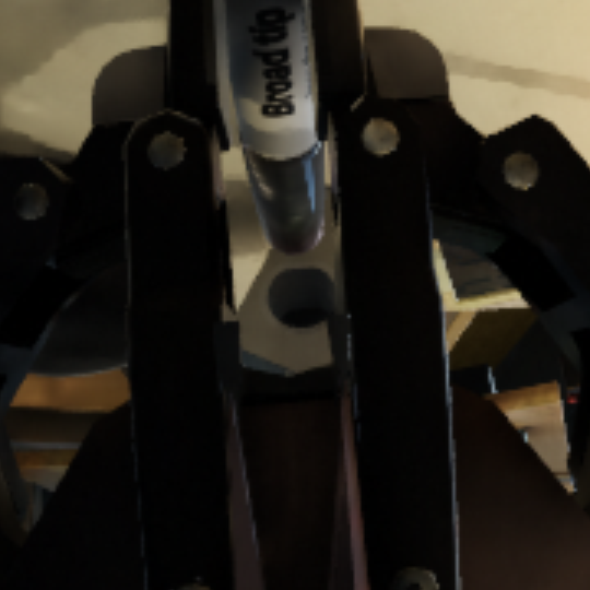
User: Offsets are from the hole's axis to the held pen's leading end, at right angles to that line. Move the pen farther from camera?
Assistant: No

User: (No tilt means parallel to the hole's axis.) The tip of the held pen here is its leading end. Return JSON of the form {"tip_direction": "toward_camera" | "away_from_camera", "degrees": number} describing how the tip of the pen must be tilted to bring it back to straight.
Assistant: {"tip_direction": "toward_camera", "degrees": 3}

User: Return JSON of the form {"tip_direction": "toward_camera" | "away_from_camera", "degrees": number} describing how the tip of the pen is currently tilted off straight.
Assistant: {"tip_direction": "away_from_camera", "degrees": 3}
